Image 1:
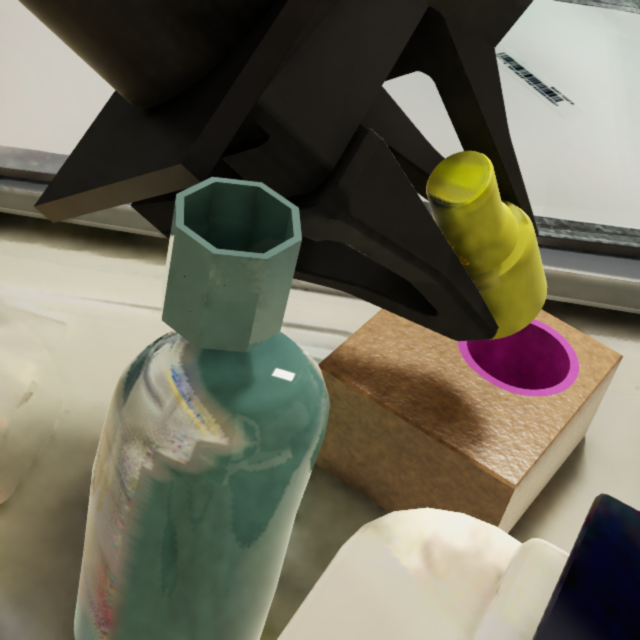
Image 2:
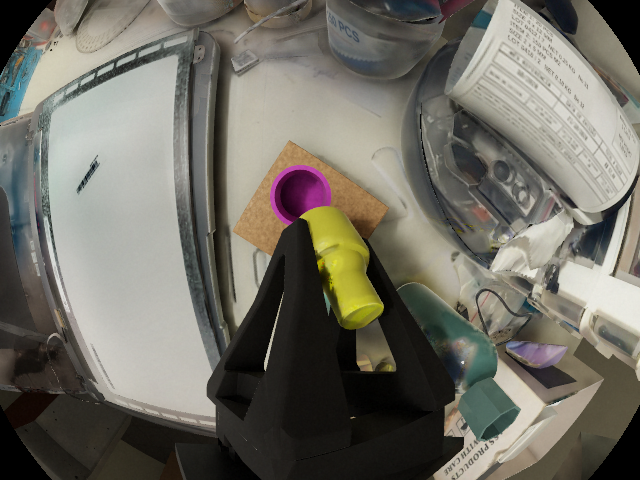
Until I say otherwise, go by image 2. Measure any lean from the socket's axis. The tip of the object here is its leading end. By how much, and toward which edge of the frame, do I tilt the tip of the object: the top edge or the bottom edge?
26° toward the bottom edge

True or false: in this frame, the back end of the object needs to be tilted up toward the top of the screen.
True

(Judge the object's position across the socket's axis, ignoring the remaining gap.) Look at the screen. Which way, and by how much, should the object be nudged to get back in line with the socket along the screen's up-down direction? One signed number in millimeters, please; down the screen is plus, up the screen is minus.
-16.2 mm

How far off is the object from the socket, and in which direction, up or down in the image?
16.2 mm down

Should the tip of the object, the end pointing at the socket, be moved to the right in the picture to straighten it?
Yes

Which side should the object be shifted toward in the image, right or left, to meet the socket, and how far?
Left, 9.6 mm

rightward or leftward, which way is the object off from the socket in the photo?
rightward
